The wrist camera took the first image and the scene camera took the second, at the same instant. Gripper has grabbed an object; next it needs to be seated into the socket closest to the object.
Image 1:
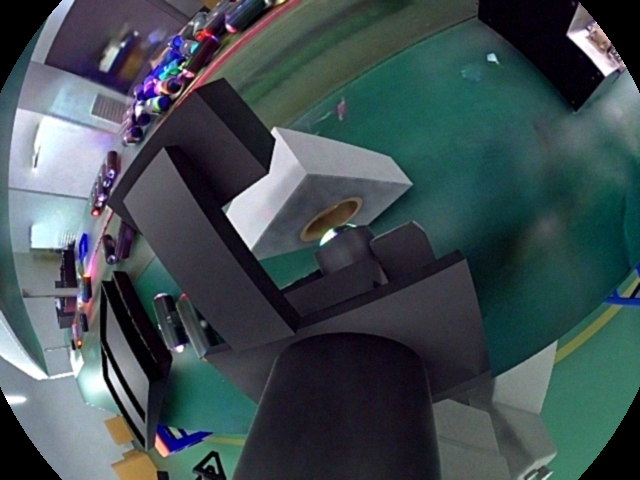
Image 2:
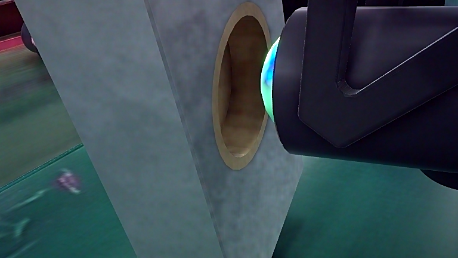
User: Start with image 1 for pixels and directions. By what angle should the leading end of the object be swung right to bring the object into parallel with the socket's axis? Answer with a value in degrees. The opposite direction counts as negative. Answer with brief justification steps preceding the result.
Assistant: Leading end at (334, 229)
20 mm back along its center line: (347, 253)
If it were straight, that would be at (349, 252)
The difference has a component of 2.0 px left
At about 1.44 px/mm, that's 2.0 / 1.44 = 1.4 mm
Its rear end leans asin(1.4 / 20) = 4° that way, so its leading end points right
=> -4
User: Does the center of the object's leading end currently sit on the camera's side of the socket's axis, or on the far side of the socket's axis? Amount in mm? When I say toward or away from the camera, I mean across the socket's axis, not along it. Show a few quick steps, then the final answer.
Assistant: Image 1: leading end at (334, 229), socket at (332, 220)
Image 2: leading end at (266, 80), socket at (246, 87)
Let g be the gap along the axis, d the offset away from image 1's camera, and s the offset to the right in image 1
s ≈ -2.0 mm
In image 1 it looks 6.0 mm out along the axis: 0.95 g + 0.31 d = 6.0
In image 2 it looks -2.7 mm across the axis (down is positive): 1.0 d - 0.08 s = -2.7
Solving: g = 7.2 mm, d = -2.9 mm
=> Camera's side, 2.9 mm
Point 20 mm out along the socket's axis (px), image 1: (346, 242)
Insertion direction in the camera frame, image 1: [-0.51, -0.82, 0.27]
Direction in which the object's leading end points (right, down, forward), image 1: [-0.44, -0.85, 0.28]
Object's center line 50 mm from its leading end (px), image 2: (437, 89)
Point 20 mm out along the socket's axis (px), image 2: (307, 92)
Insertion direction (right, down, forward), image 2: [-0.92, -0.10, 0.37]
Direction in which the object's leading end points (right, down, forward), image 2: [-0.89, -0.09, 0.44]
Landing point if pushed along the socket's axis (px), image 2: (244, 78)
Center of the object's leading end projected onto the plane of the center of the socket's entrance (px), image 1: (329, 221)
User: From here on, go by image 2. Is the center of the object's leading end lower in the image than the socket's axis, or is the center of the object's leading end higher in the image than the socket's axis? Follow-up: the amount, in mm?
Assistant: Higher, 2.7 mm
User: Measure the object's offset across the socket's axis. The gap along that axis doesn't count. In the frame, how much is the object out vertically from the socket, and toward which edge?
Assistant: 2.7 mm, toward the top edge
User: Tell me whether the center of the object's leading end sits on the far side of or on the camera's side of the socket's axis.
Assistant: Camera's side
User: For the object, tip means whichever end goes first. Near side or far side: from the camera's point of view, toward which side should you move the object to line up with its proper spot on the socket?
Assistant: Far side
